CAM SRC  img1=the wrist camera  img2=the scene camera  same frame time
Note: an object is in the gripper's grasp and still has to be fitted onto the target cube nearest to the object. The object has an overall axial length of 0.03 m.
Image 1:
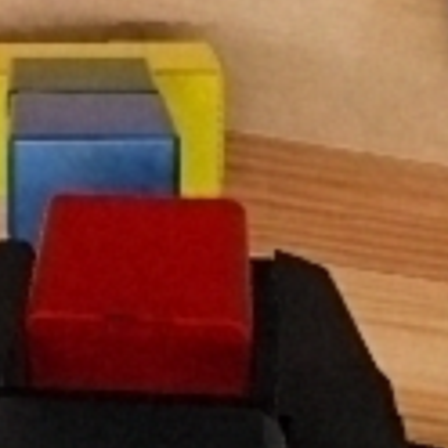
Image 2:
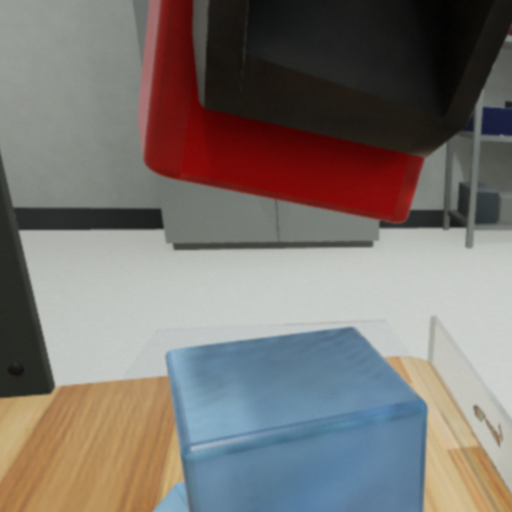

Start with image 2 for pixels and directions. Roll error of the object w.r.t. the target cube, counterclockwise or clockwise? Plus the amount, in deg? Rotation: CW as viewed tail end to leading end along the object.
0°
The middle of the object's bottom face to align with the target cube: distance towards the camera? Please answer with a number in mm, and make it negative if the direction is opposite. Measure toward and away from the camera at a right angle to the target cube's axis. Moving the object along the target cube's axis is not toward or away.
6.6
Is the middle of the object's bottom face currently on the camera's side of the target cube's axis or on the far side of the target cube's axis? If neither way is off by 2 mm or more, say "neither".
far side
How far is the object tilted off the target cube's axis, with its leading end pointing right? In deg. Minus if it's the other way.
-14
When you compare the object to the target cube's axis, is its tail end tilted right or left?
right
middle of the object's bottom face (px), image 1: (145, 276)
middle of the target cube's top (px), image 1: (94, 218)
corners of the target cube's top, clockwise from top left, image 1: (6, 135), (182, 134), (180, 299), (7, 301)
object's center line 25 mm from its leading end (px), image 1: (138, 383)
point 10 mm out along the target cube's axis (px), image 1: (96, 239)
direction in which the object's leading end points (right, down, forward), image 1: [0.08, -0.38, 0.92]
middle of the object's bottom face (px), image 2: (268, 171)
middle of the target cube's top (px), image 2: (288, 372)
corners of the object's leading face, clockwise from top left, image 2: (136, 118), (343, 169), (413, 229), (142, 175)
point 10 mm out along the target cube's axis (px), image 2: (284, 302)
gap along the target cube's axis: 25.4 mm
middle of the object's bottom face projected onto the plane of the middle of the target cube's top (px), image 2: (280, 353)
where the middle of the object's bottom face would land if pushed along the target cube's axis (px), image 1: (133, 220)
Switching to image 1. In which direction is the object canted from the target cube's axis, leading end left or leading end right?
right
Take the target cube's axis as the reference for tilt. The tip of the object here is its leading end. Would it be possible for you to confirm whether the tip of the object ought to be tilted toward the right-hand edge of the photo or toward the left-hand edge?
It ought to be tilted toward the left-hand edge.
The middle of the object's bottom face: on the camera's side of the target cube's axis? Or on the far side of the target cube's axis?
far side
